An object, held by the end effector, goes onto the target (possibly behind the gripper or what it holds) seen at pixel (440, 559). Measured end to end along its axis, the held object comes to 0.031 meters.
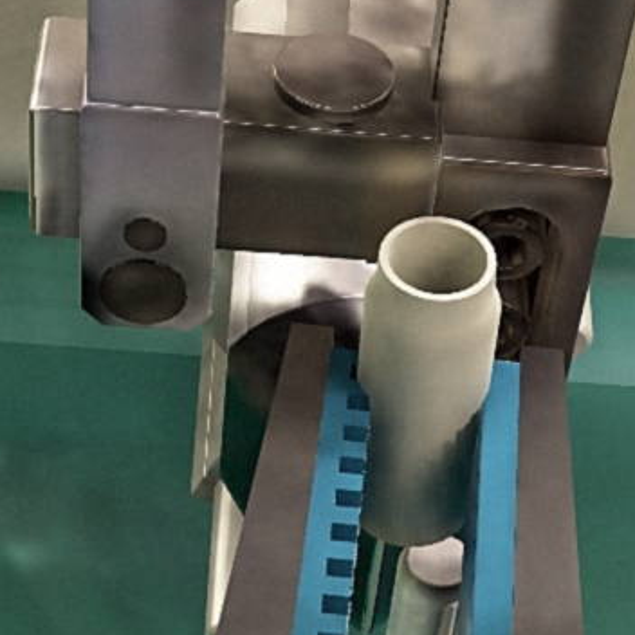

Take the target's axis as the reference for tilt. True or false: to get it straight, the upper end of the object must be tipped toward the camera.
False
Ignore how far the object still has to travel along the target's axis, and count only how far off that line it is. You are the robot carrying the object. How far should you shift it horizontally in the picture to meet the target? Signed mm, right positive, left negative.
+4 mm
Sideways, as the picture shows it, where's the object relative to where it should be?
Too far left
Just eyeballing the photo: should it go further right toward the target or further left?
It should go further right.
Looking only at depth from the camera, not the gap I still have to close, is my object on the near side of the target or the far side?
It's on the far side.
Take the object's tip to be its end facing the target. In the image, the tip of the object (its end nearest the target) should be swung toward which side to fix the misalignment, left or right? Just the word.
left
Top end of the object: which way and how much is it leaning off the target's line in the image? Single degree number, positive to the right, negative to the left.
-2°
